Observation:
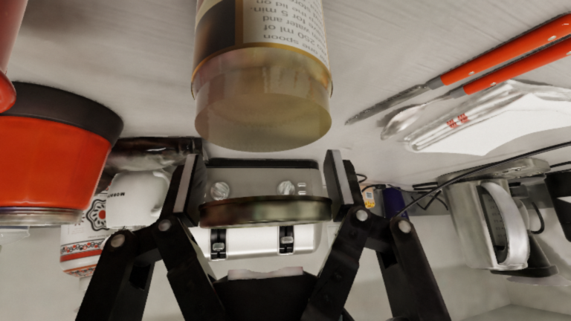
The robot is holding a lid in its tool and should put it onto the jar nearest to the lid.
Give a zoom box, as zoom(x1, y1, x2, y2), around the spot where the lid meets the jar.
zoom(130, 30, 410, 310)
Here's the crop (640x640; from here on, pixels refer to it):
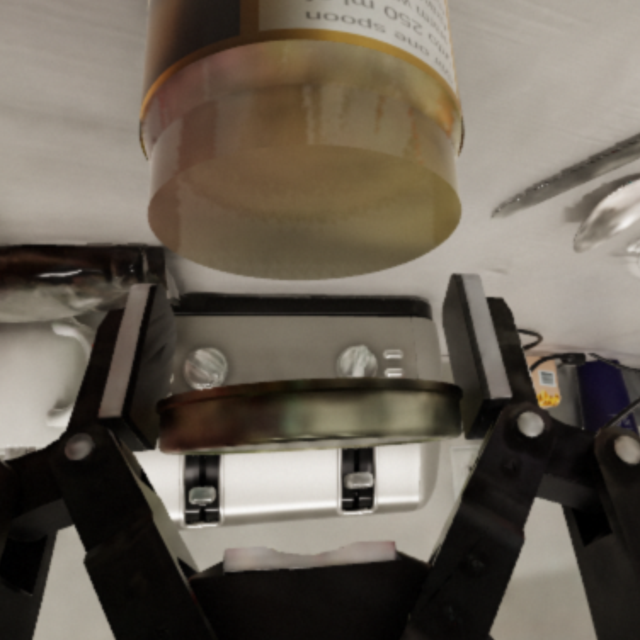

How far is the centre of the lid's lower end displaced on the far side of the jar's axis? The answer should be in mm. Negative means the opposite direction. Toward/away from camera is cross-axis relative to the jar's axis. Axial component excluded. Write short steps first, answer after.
Leading end at (312, 400), jar at (308, 230)
Gap along the axis ≈ 34.0 mm
Pushed straight on, it lands at (308, 274)
Its miss has a component of 44.1 px away from the camera
Scale that way ≈ 1.52 px/mm
Offset = 44.1 / 1.52 = 29.0 mm
So: 29.0

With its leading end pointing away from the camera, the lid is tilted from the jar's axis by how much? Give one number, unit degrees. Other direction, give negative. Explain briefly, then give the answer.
If it were straight, the lid would be seen about 83° from end-on
It's seen about 84° from end-on
Its back end leans 84 - 83 = 1° away from the camera, so its leading end points towards the camera
So: -1

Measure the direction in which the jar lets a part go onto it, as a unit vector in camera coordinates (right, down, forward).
[-0.06, -0.95, 0.30]

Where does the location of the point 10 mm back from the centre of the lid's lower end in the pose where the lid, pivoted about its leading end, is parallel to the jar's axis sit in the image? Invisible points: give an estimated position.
(314, 440)
